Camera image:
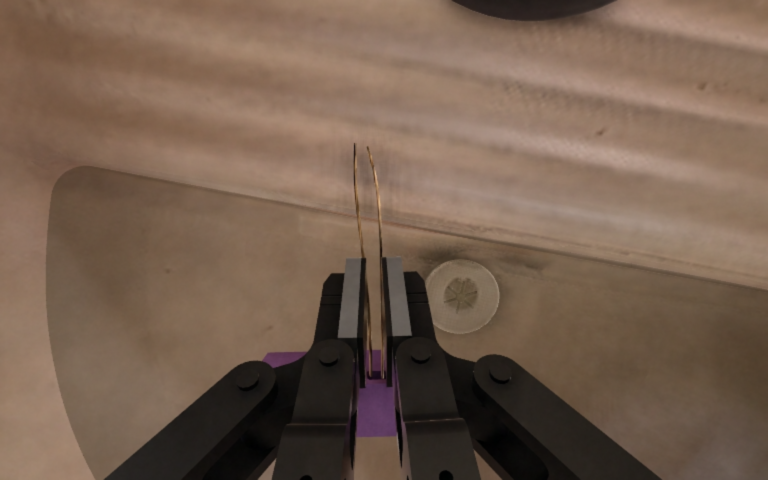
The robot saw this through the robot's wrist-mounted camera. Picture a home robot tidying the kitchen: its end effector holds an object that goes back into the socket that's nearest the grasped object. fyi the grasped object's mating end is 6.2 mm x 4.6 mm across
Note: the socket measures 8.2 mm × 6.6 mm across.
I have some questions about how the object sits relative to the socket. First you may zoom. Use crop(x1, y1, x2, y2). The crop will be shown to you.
crop(330, 290, 450, 410)
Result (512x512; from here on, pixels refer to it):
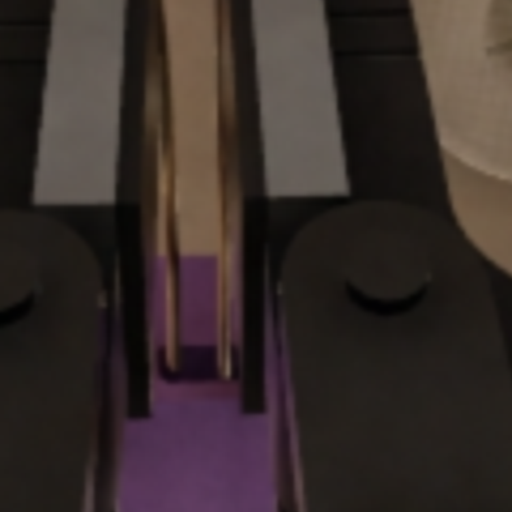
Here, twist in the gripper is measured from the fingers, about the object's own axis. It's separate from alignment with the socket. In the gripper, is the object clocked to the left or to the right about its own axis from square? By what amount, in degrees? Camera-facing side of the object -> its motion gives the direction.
Unclear from this view: probably between 8° left and 20° right. A closer look or another angle would help.
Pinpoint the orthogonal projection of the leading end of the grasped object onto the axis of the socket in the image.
[200, 353]
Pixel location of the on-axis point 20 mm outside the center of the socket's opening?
[193, 147]
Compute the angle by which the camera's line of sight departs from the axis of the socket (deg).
62
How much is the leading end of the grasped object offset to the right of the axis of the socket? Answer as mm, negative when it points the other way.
-0.2
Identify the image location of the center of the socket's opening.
[201, 363]
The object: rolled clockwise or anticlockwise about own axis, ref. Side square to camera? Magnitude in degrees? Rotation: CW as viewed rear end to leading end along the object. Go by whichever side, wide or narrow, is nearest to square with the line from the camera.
Unclear from this view: probably between 15° clockwise and 14° anticlockwise. A closer look or another angle would help.
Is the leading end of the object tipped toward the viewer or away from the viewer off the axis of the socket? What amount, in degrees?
1° toward
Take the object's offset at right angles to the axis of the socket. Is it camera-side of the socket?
Yes.
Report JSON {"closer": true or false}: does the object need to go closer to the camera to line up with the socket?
{"closer": false}
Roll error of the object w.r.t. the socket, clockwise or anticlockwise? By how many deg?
Unclear from this view: probably between 5° clockwise and 24° anticlockwise. A closer look or another angle would help.
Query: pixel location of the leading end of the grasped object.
[199, 368]
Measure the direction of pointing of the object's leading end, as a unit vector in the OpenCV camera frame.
[0.05, 0.99, 0.13]
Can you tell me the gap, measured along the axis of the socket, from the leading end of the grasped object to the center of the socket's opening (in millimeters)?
0.9
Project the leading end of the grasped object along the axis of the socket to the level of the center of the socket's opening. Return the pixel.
[199, 378]
